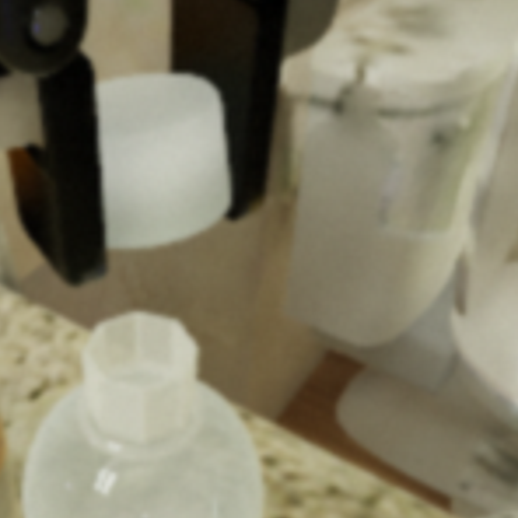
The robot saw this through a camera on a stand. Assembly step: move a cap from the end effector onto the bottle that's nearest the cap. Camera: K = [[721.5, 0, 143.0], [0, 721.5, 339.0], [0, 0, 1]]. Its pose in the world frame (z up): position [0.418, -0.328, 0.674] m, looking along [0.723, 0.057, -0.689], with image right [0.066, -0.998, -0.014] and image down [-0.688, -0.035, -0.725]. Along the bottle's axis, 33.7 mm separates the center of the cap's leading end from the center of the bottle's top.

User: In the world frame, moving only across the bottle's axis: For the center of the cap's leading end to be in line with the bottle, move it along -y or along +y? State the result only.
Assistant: +y
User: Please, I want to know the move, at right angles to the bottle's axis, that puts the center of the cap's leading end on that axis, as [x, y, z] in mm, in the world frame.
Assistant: [-0.4, 2.0, 0.0]
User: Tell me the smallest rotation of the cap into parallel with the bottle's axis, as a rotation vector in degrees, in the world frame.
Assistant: [8, -8, 0]
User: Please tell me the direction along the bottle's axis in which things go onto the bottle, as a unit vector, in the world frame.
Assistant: [0.00, 0.00, -1.00]
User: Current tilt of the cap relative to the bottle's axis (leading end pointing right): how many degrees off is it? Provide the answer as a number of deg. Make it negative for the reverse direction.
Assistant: 7.7
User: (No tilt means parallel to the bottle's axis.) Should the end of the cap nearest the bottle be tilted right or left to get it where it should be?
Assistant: left
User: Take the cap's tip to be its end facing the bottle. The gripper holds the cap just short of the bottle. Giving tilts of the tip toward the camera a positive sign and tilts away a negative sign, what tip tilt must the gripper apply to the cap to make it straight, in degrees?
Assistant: -8.6°
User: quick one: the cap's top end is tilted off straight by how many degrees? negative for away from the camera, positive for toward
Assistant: -8.6°
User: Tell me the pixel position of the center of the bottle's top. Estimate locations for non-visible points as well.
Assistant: (139, 349)
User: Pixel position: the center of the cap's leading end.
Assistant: (147, 208)
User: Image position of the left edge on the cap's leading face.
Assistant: (64, 220)
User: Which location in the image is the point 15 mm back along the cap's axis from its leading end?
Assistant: (133, 123)
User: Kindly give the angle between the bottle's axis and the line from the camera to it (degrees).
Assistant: 45.7°
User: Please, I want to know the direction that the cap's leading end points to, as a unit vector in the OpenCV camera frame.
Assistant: [0.15, 0.81, 0.57]
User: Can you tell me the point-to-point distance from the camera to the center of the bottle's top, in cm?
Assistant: 14.7 cm
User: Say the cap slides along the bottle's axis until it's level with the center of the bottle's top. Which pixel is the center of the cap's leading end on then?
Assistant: (148, 348)
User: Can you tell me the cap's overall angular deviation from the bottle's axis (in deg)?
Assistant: 11.5°
